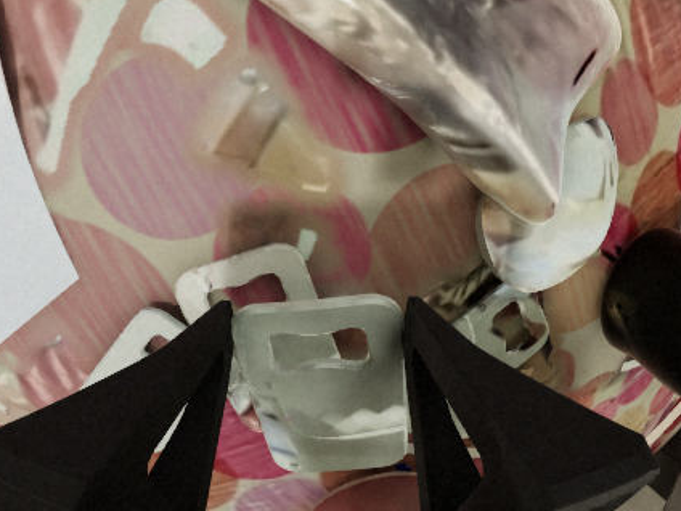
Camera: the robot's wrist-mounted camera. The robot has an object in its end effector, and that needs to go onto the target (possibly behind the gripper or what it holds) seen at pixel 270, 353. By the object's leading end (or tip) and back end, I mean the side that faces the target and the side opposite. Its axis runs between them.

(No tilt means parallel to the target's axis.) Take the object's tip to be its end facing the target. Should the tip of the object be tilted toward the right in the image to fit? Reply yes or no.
no
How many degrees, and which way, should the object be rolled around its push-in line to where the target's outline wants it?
10° counterclockwise.
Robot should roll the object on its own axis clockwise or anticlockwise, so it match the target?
anticlockwise
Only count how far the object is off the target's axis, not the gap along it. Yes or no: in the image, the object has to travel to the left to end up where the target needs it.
Yes
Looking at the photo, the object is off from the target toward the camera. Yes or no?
No
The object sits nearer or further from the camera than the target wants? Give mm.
Further, 2.3 mm.
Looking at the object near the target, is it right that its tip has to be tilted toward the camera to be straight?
No
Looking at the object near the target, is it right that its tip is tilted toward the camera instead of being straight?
Yes
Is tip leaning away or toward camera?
toward
